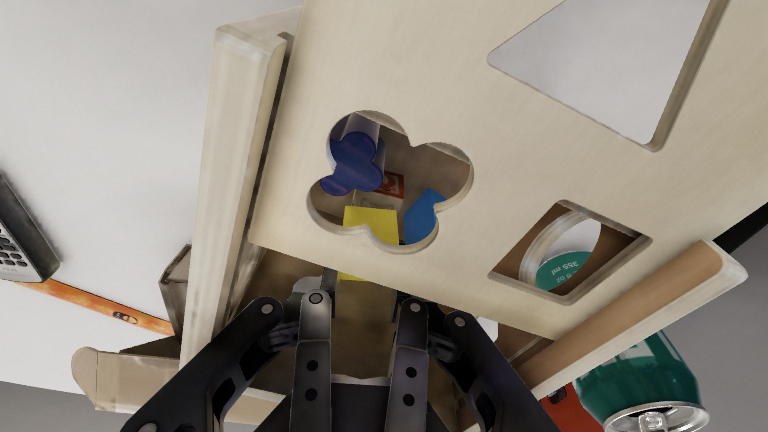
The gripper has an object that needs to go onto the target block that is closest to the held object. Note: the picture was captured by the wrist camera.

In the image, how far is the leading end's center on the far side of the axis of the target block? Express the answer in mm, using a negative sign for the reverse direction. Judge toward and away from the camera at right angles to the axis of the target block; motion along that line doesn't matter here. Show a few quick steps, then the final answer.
Leading end at (368, 226), target block at (374, 212)
Gap along the axis ≈ 9.6 mm
Pushed straight on, it lands at (369, 217)
Its miss has a component of 5.0 px further from the camera
Scale that way ≈ 1.27 px/mm
Offset = 5.0 / 1.27 = 3.9 mm
So: 3.9
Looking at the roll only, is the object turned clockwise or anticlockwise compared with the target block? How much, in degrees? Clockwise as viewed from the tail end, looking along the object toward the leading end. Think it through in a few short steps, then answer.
Across its leading end, its midline runs from (343, 224) to (392, 228)
Matched to the target block, that would run from (343, 222) to (391, 231)
So it's rolled about 7° anticlockwise
So: 7° anticlockwise
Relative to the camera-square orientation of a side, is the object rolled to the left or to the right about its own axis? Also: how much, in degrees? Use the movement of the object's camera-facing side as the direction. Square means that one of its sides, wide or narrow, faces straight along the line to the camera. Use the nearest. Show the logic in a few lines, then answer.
Across its leading end, its midline runs from (343, 224) to (392, 228)
Square to the camera, that would run from (343, 226) to (392, 227)
So it's rolled about 5° to the right
So: 5° right
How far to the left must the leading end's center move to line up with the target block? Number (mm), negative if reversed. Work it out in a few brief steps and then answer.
Leading end at (368, 226), target block at (374, 212)
Gap along the axis ≈ 9.6 mm
Pushed straight on, it lands at (369, 217)
Its miss has a component of 5.0 px to the left
Scale that way ≈ 1.59 px/mm
Offset = 5.0 / 1.59 = 3.1 mm
So: -3.1
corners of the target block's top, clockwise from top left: (356, 187), (404, 198), (391, 235), (346, 225)
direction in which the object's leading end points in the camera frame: [-0.02, -0.64, 0.77]
